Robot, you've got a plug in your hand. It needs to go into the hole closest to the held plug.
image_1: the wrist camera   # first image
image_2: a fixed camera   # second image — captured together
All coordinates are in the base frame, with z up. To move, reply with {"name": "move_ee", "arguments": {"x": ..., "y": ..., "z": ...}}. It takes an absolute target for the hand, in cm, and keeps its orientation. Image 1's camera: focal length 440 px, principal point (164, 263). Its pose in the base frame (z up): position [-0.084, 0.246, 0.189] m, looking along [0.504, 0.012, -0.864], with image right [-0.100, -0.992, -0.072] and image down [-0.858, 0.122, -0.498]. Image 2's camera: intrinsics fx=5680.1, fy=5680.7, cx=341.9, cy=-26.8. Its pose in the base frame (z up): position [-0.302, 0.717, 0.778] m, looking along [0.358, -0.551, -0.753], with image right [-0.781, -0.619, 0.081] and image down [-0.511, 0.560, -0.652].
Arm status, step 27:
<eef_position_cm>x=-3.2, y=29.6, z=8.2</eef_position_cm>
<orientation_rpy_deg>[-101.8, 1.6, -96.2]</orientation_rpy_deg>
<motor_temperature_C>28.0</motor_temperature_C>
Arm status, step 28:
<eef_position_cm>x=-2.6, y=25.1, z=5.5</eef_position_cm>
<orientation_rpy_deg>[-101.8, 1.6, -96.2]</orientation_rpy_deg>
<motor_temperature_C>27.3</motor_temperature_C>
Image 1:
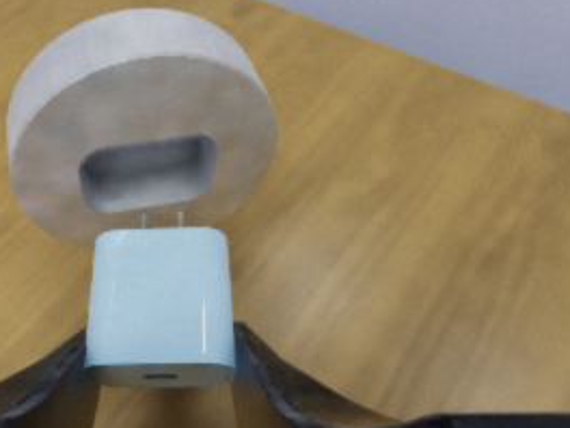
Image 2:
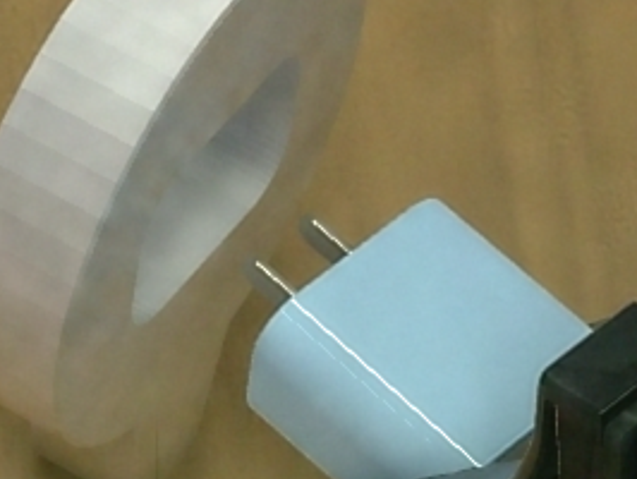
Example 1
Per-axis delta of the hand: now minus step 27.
x=0.6, y=-4.5, z=-2.7
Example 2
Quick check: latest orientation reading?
[-101.8, 1.6, -96.2]
